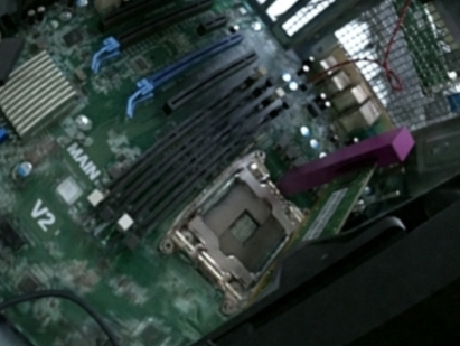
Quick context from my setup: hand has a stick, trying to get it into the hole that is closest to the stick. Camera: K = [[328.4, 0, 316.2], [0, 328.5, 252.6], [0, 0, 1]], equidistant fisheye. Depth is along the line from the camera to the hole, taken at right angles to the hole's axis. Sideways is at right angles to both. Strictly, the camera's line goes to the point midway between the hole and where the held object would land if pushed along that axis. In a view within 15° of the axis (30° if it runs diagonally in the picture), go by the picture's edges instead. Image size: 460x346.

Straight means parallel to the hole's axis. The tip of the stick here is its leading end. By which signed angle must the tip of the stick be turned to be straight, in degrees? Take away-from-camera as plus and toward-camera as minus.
-6.0°

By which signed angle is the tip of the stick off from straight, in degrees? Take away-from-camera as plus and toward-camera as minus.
+6.0°

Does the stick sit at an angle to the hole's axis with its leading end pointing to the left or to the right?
left

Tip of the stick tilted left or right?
Left

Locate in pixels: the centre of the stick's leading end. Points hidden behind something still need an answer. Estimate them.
x=353, y=172

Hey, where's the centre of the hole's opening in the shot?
x=355, y=165

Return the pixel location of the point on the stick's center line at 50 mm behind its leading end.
x=314, y=233

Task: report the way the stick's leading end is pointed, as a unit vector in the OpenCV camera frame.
[0.43, -0.71, 0.56]

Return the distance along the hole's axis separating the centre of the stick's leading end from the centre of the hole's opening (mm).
4.8 mm

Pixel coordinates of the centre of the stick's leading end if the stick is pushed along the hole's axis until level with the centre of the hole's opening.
x=357, y=167

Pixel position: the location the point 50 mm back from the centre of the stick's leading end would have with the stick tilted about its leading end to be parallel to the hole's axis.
x=304, y=234
